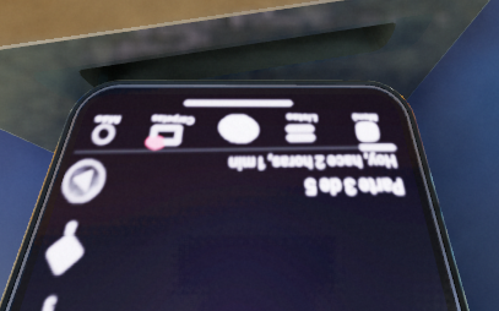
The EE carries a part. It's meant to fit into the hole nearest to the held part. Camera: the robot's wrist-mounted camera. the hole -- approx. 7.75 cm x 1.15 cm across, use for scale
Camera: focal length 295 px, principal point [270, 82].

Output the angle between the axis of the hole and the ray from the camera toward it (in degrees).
55

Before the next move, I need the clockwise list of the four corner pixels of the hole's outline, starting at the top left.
[74, 70], [398, 21], [384, 49], [101, 94]

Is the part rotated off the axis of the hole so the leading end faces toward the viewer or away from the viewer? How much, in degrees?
1 degree toward

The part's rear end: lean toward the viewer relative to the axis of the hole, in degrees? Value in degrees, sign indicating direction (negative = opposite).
-1

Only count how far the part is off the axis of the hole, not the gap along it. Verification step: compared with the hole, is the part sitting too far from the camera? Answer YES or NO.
YES

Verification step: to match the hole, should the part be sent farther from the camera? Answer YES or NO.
NO

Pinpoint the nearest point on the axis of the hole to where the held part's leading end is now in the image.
[248, 82]

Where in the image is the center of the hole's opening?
[245, 59]

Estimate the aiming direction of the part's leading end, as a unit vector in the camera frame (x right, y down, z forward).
[-0.01, -0.87, 0.50]

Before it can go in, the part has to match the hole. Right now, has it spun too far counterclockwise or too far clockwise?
clockwise

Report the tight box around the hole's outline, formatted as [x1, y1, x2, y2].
[74, 21, 398, 94]

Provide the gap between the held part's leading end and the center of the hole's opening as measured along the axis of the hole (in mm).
7.0

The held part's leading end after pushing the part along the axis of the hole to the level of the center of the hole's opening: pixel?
[243, 64]

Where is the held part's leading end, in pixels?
[247, 87]

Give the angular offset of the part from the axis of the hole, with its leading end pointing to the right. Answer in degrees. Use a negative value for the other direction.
9
